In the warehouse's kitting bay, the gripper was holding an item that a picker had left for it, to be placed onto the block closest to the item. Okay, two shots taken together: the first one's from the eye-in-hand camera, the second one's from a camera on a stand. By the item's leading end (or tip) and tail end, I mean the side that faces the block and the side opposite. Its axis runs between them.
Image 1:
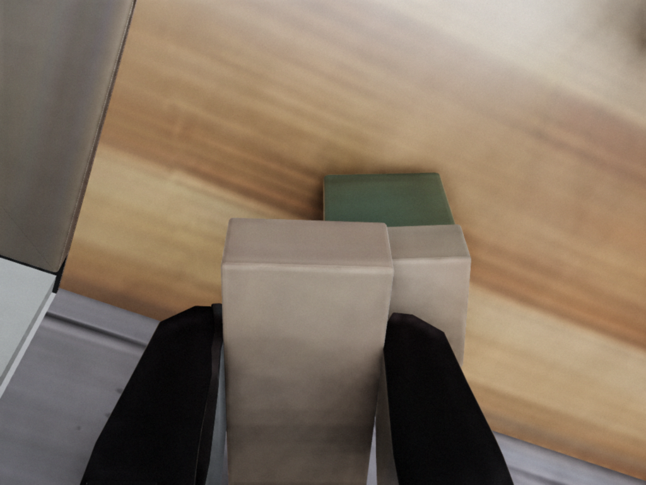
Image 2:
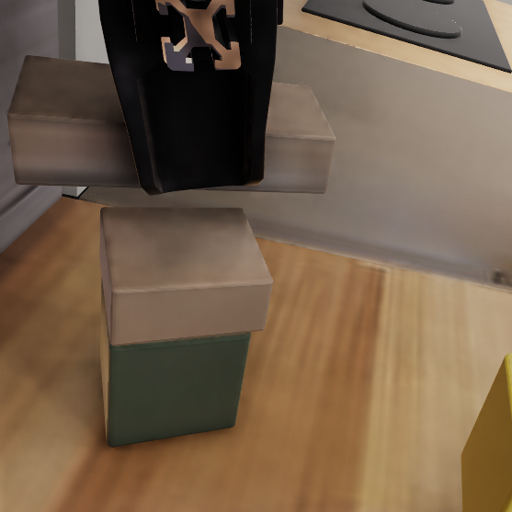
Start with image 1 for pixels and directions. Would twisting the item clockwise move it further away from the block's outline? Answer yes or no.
Yes
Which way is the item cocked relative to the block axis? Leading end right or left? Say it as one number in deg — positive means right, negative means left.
-1
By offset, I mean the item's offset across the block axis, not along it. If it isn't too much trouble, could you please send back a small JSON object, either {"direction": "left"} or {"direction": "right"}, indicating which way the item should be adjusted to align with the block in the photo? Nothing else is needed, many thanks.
{"direction": "right"}
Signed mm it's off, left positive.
20.4 mm
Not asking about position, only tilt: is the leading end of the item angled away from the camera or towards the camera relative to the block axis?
towards
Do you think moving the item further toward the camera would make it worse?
Yes
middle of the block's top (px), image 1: (399, 318)
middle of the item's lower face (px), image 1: (302, 342)
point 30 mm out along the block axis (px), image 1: (414, 422)
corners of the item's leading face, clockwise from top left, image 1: (228, 215), (387, 221), (361, 443), (234, 440)
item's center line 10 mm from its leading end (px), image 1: (302, 378)
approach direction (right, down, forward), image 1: [0.00, -0.53, 0.85]
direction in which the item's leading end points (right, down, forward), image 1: [-0.02, -0.56, 0.83]
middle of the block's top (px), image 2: (186, 242)
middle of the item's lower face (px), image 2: (183, 158)
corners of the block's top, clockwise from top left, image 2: (99, 204), (244, 205), (275, 281), (110, 291)
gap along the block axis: 9.1 mm
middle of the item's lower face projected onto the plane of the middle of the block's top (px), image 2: (180, 192)
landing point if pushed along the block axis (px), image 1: (303, 315)
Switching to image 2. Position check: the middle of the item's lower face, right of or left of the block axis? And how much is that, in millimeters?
2.1 mm left
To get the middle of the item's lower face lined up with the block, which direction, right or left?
right
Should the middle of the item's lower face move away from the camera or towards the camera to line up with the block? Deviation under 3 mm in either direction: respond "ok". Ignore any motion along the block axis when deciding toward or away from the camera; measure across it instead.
towards
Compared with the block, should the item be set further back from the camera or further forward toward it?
Further forward
